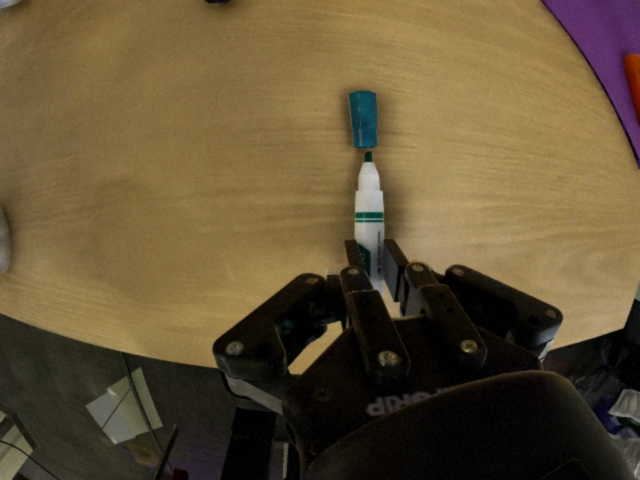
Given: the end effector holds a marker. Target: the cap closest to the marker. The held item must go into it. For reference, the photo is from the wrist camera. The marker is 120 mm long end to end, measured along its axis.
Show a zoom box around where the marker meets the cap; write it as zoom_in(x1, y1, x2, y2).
zoom_in(320, 100, 420, 200)
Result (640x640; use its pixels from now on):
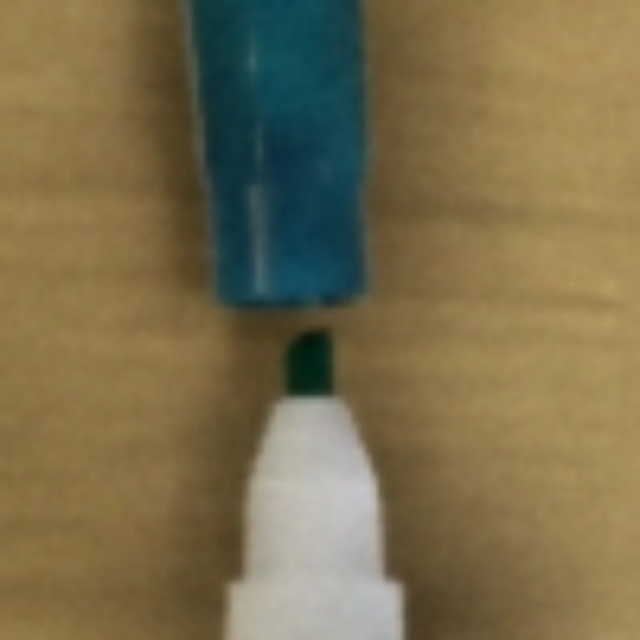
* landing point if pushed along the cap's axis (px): x=310, y=303
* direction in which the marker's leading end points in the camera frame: [-0.01, -1.00, -0.07]
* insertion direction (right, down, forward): [-0.06, -0.97, -0.23]
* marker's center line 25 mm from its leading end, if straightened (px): x=324, y=591
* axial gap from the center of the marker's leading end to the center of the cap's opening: 2.2 mm
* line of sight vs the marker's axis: 77°
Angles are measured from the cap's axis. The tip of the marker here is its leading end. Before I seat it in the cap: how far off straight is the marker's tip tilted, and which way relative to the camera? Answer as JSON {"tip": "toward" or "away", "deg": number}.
{"tip": "away", "deg": 10}
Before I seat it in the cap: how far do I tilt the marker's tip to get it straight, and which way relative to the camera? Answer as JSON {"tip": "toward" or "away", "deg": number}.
{"tip": "toward", "deg": 10}
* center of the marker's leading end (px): x=311, y=326
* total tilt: 10°
